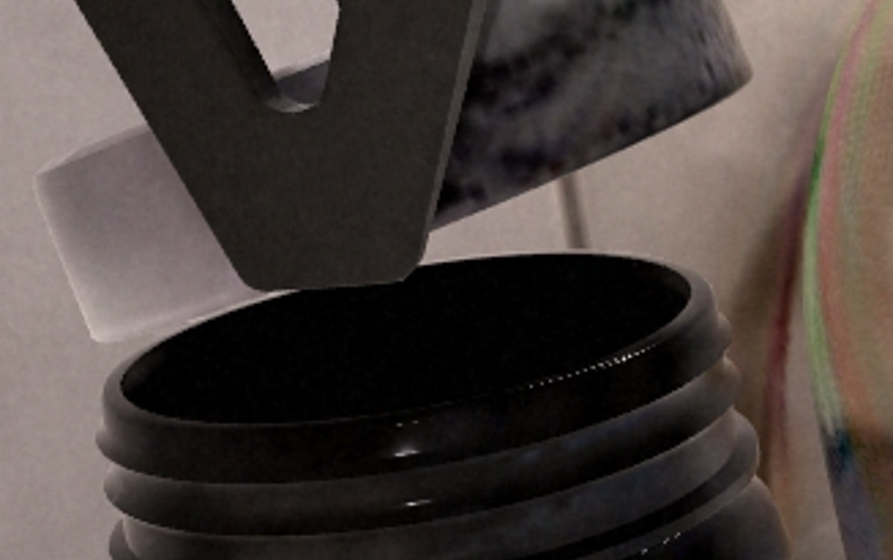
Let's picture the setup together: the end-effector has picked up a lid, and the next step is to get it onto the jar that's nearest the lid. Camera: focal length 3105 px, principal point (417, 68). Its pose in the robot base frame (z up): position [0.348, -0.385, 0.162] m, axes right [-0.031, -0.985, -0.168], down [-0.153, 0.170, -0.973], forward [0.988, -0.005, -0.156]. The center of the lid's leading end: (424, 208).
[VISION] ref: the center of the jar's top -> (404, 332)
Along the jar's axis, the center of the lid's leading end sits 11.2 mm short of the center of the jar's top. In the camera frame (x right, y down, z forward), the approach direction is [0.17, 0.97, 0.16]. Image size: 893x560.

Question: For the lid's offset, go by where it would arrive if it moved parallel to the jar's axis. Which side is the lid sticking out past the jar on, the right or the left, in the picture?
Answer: right
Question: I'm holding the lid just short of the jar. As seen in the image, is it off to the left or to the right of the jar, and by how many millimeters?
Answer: To the right, 3.7 mm
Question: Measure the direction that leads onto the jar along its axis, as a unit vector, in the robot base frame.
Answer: [0.00, 0.00, -1.00]
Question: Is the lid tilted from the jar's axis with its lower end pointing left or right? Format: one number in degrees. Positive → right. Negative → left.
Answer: 12
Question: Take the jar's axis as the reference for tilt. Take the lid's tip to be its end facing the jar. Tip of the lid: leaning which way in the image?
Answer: Right
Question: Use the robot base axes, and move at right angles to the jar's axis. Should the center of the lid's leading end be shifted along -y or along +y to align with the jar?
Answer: +y
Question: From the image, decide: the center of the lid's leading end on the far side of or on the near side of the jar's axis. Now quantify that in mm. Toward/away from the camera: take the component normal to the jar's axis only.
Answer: 0.4 mm to the near side
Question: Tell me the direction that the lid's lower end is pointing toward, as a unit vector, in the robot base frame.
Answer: [-0.14, -0.21, -0.97]
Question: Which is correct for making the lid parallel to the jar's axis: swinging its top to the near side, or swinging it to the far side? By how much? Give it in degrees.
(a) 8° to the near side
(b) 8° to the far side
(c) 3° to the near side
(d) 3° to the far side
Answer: a
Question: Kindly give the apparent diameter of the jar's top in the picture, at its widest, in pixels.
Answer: 627
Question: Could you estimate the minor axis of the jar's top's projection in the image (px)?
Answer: 150
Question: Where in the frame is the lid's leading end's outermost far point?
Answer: (428, 186)
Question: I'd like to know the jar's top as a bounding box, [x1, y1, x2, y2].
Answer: [97, 247, 715, 431]
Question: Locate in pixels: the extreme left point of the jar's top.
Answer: (92, 387)
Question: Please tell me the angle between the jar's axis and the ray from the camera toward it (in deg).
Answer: 76
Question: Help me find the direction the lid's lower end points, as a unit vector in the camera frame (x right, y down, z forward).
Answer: [0.37, 0.93, 0.02]
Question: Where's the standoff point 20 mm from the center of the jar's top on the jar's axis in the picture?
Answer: (367, 121)
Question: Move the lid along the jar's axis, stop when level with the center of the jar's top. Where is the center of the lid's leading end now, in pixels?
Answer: (445, 326)
